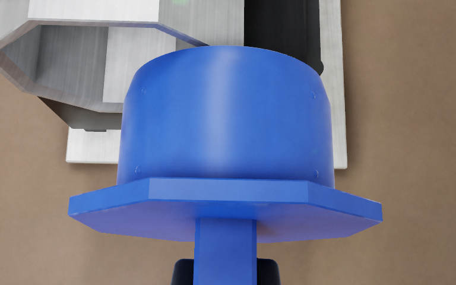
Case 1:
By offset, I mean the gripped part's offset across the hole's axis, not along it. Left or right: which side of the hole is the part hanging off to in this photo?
right

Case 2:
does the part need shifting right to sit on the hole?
no

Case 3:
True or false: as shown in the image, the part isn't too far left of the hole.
True

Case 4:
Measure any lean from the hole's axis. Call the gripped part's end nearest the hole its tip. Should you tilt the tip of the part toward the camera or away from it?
toward
